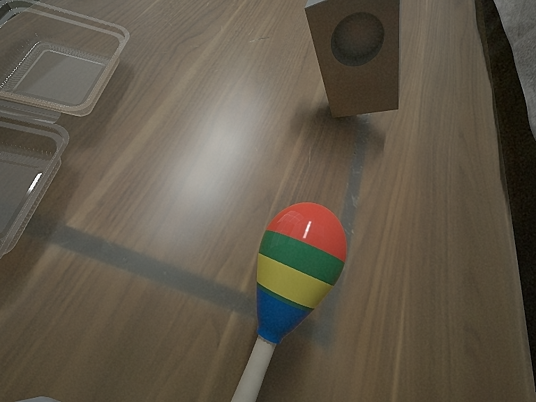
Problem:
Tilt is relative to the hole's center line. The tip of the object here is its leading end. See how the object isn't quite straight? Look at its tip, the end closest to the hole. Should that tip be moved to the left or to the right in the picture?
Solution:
Left
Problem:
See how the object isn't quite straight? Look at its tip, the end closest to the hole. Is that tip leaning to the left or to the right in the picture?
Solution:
Right
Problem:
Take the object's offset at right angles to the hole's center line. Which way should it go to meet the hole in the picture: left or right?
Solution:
Left
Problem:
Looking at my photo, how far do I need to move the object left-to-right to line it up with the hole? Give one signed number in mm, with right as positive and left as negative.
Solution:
-2.6 mm
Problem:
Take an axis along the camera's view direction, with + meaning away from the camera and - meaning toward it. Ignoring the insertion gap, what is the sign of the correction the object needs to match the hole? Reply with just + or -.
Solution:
-
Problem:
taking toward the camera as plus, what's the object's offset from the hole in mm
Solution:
-4.8 mm
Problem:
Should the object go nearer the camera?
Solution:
Yes
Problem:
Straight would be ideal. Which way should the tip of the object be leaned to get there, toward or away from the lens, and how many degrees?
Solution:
Away from the lens, 12°
